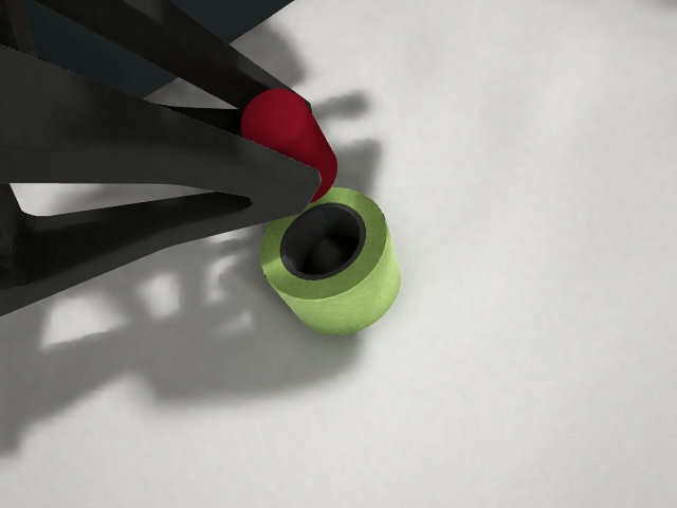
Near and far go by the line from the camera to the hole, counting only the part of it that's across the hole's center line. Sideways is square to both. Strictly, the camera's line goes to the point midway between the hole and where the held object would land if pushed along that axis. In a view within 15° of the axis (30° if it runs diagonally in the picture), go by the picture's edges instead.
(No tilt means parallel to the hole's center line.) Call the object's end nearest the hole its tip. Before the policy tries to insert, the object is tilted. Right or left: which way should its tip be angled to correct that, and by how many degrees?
Left, 6 degrees

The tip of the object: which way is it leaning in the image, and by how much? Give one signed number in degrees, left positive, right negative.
-6°

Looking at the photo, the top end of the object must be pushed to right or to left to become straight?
right

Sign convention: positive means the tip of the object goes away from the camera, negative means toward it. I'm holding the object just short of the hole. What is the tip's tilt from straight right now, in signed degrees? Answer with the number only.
13

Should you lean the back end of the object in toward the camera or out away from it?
away

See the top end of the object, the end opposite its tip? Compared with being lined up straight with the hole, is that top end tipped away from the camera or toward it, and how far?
Toward the camera, 13 degrees.

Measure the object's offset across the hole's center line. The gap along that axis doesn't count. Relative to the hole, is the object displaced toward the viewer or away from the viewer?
Away from the viewer

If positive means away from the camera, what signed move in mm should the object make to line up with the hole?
-10 mm

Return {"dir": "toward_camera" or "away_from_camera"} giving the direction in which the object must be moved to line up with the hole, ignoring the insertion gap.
{"dir": "toward_camera"}
